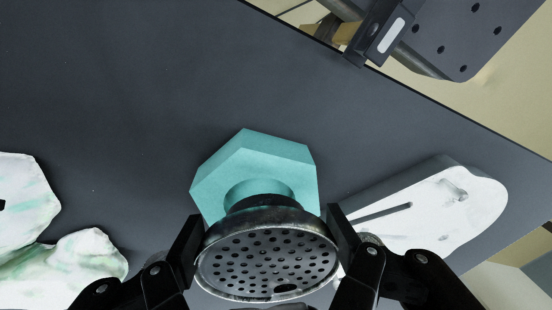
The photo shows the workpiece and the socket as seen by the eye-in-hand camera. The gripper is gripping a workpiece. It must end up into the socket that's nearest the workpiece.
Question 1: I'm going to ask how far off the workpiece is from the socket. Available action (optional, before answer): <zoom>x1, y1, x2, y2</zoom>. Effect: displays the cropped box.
<zoom>150, 80, 380, 310</zoom>
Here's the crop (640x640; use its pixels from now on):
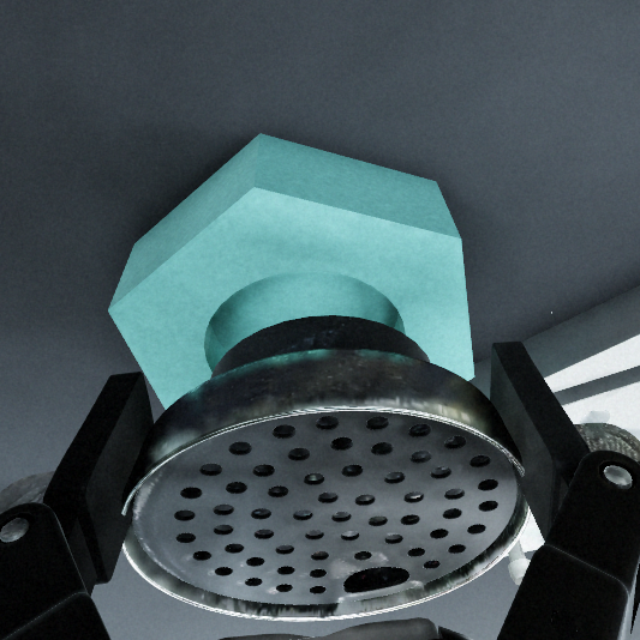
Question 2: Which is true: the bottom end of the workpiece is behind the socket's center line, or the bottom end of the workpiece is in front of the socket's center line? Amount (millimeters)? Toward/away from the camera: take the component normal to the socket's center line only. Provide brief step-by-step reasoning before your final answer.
Leading end at x=323, y=395, socket at x=306, y=347
Gap along the axis ≈ 31.7 mm
Pushed straight in, it lands at x=318, y=314
Its miss has a component of 32.2 px toward the viewer
Scale that way ≈ 2.21 px/mm
Offset = 32.2 / 2.21 = 14.6 mm
=> 14.6 mm in front
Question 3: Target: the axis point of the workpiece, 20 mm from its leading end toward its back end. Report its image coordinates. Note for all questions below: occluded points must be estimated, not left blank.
x=327, y=463
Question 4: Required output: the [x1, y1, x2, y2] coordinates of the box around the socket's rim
[204, 271, 405, 412]
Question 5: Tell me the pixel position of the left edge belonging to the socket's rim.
x=204, y=354
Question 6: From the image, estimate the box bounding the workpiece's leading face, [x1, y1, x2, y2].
[207, 314, 435, 460]
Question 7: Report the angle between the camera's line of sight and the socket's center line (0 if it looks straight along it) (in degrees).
46
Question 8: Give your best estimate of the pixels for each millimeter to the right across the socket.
3.0
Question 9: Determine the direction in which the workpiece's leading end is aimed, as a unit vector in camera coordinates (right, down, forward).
[-0.09, -0.56, 0.83]
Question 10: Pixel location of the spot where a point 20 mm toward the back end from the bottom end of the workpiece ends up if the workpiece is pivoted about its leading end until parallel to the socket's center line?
x=327, y=462
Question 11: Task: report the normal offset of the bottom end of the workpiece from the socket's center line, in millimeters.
15.2
